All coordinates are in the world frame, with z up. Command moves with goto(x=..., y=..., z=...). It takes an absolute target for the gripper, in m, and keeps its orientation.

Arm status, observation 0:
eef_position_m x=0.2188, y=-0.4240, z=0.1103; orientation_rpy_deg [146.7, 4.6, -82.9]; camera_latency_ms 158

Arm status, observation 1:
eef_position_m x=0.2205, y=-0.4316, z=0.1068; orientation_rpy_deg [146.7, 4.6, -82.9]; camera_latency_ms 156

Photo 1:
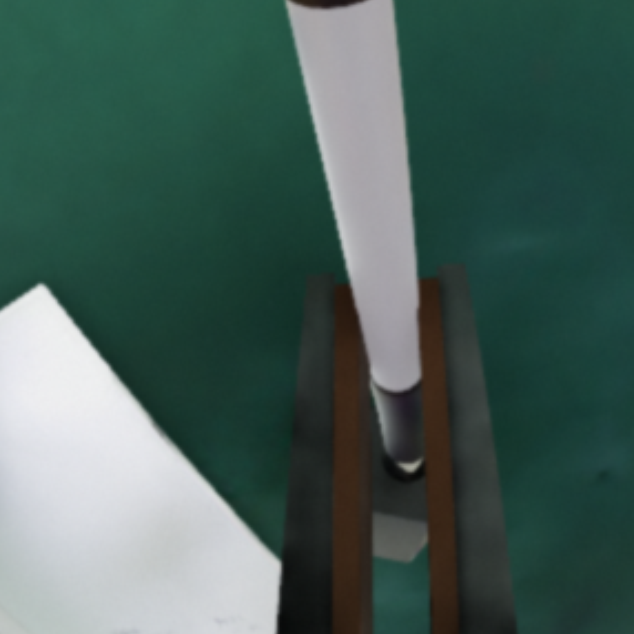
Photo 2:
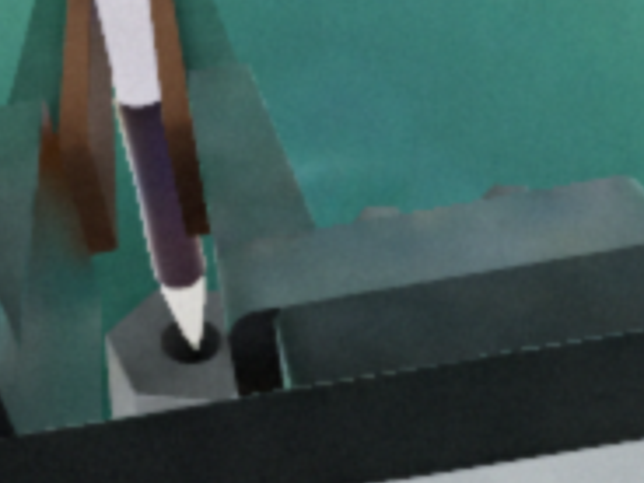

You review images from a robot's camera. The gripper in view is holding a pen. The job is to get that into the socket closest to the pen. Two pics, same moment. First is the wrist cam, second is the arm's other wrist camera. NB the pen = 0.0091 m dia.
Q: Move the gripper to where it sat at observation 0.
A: goto(x=0.2188, y=-0.4240, z=0.1103)

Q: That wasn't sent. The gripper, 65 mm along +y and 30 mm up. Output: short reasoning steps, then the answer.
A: Now at x=0.2205, y=-0.4316, z=0.1068
Move by x=0.0000, y=0.0650, z=0.0300
x: 0.2205 + 0.0000 = 0.2205
y: -0.4316 + 0.0650 = -0.3666
z: 0.1068 + 0.0300 = 0.1368
So: goto(x=0.2205, y=-0.3666, z=0.1368)
